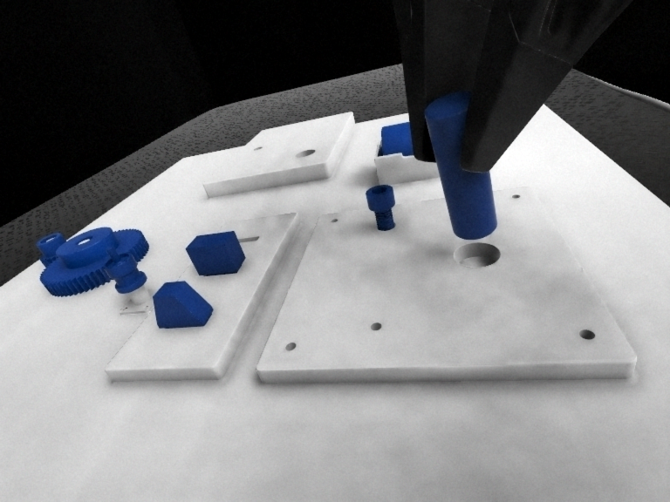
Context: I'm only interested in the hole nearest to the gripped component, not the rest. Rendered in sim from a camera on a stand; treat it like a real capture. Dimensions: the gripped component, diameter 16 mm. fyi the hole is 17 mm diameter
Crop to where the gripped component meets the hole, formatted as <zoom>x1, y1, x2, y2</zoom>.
<zoom>360, 40, 650, 330</zoom>
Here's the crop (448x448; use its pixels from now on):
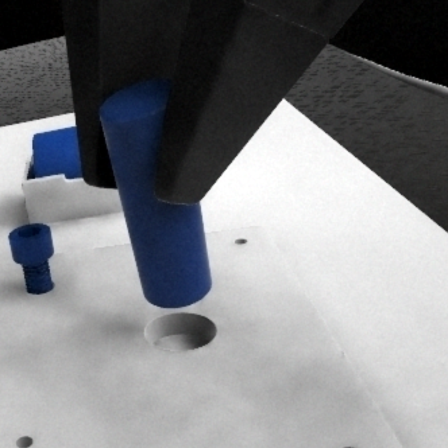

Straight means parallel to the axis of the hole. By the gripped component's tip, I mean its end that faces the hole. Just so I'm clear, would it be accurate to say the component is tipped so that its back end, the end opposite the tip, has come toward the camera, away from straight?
Yes

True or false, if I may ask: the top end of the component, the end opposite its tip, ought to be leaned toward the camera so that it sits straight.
False

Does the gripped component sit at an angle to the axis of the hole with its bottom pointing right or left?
right

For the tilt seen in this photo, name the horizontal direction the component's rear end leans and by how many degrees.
Left, 6°
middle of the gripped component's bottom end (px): x=177, y=287
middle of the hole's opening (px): x=179, y=330
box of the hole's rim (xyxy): [144, 312, 216, 350]
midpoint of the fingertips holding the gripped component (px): x=145, y=196
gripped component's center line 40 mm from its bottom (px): x=148, y=140
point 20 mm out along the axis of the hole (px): x=175, y=261
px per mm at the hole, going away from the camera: 2.2
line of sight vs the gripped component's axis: 50°
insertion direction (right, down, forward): [0.23, 0.83, 0.51]
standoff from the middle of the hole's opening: 13.1 mm
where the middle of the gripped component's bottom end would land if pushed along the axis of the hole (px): x=179, y=331
